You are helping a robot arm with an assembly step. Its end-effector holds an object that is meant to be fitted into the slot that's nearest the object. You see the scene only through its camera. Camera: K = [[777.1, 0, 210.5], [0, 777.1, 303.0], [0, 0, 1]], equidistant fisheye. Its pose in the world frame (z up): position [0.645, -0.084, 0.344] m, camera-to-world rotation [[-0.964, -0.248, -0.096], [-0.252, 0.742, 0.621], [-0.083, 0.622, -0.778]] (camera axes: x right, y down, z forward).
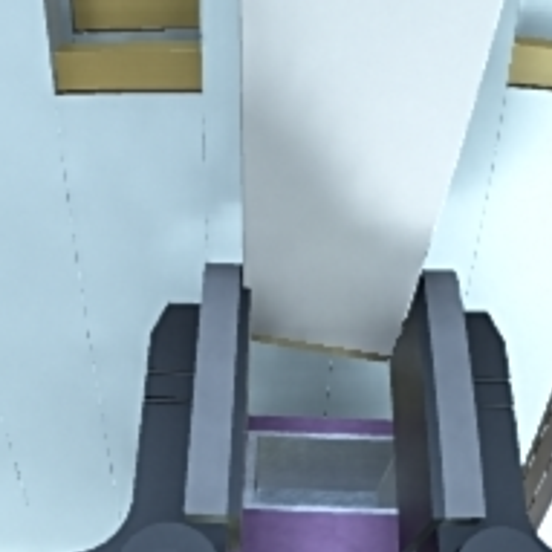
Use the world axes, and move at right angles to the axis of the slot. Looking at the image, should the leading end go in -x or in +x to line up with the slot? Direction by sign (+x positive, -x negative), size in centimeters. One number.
-0.51
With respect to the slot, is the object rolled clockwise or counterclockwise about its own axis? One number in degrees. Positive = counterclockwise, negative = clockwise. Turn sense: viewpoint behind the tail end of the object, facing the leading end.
-8
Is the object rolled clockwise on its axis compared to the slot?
Yes
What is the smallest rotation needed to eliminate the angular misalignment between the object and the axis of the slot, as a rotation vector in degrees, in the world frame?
[0, 0, 0]
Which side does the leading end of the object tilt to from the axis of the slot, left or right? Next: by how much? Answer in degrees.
0 deg
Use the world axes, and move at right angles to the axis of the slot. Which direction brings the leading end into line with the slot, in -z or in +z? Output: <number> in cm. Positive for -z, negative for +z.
-1.37
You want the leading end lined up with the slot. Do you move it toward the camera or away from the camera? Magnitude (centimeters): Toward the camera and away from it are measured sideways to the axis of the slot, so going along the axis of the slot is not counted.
Toward, 1.36 cm
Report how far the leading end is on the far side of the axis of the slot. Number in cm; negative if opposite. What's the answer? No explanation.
1.36
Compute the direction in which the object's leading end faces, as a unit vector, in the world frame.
[-0.25, 0.90, -0.35]
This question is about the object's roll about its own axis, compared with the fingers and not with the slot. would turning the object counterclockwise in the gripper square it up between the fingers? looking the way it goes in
yes
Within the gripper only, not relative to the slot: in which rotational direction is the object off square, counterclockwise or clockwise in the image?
Clockwise
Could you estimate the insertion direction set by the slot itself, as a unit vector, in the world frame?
[-0.25, 0.90, -0.35]
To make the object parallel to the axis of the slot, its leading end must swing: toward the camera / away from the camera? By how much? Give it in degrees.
0 deg
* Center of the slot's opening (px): (329, 472)
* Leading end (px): (318, 339)
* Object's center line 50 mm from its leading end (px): (353, 111)
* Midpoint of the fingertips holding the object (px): (326, 337)
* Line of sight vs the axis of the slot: 19 deg
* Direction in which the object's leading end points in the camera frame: [0.04, 0.52, 0.85]
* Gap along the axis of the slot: 2.19 cm
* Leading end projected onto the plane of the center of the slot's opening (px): (309, 396)
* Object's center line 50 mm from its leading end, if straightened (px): (350, 112)
